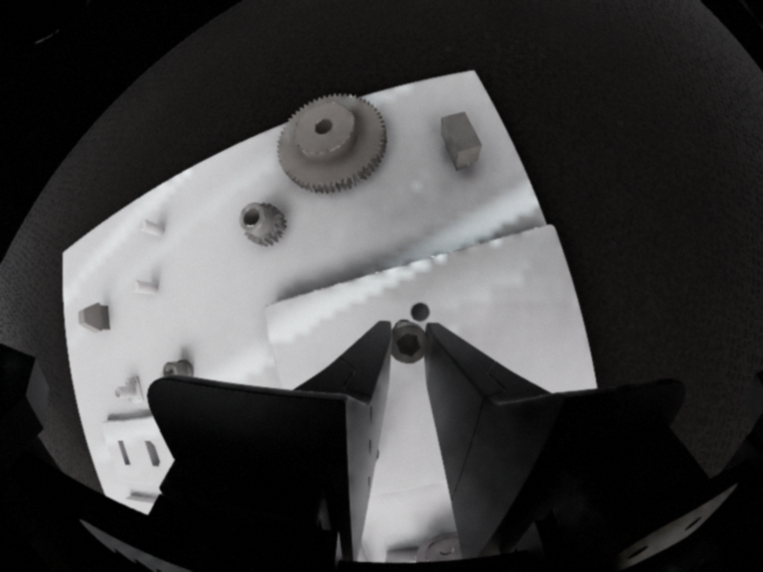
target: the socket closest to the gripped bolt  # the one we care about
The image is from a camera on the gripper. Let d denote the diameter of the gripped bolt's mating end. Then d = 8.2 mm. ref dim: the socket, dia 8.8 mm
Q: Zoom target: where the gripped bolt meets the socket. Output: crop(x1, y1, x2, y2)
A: crop(340, 270, 440, 370)
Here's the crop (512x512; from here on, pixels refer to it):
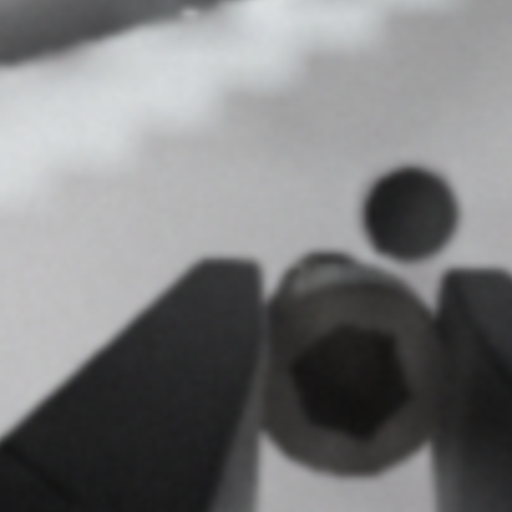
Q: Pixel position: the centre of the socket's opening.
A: [407, 208]
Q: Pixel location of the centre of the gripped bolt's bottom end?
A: [325, 302]
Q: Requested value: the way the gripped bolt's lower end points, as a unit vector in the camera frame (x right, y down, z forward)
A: [0.01, -0.04, 1.00]
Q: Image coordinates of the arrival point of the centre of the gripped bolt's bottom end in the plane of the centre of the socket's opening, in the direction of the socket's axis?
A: [337, 298]
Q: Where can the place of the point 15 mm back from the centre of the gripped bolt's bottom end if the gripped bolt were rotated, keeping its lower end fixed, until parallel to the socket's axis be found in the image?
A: [311, 306]
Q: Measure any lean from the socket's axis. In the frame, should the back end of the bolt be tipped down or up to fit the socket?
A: up
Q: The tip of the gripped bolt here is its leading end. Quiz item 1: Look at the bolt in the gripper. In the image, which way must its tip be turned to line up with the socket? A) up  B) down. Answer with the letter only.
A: B
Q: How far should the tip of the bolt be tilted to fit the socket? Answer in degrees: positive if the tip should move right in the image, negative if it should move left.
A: +7°
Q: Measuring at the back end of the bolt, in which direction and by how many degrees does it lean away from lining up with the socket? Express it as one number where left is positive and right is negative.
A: -7°
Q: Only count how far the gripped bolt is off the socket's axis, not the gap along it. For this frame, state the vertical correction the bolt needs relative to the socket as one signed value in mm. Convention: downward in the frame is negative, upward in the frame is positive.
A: +7.9 mm
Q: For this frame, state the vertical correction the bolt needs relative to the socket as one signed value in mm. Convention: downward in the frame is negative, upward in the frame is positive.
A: +7.9 mm
